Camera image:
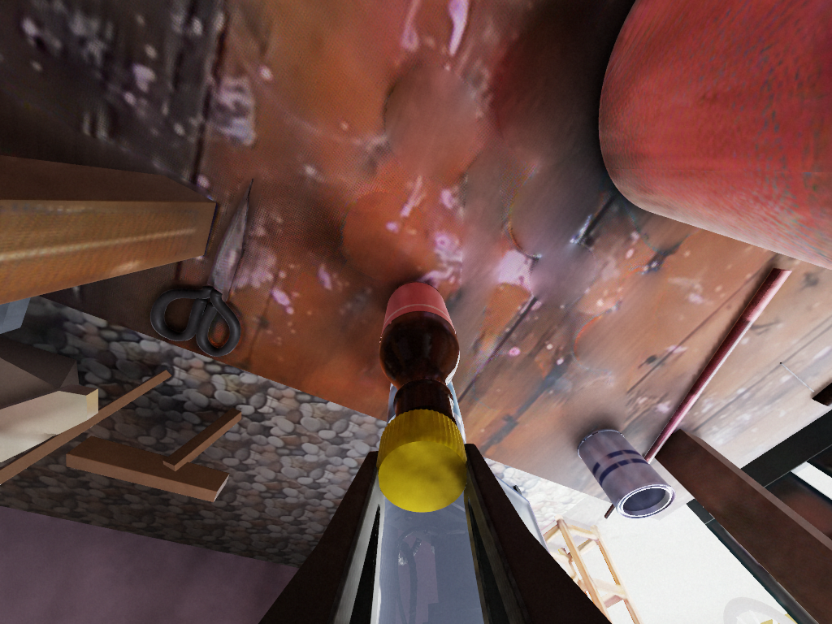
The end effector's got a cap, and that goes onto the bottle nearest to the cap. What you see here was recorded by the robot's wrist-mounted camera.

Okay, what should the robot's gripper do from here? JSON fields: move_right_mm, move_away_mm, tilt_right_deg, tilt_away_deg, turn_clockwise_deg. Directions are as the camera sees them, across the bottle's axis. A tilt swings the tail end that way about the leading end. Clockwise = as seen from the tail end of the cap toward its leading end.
{"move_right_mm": 2.1, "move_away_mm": -0.5, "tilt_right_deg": 1, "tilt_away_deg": 9, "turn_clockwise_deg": 0}
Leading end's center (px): (421, 444)
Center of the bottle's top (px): (425, 429)
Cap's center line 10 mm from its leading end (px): (422, 467)
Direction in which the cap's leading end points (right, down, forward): [-0.01, -0.25, 0.97]
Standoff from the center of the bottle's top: 6 mm
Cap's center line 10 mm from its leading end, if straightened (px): (422, 470)
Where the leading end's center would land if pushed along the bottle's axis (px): (420, 430)
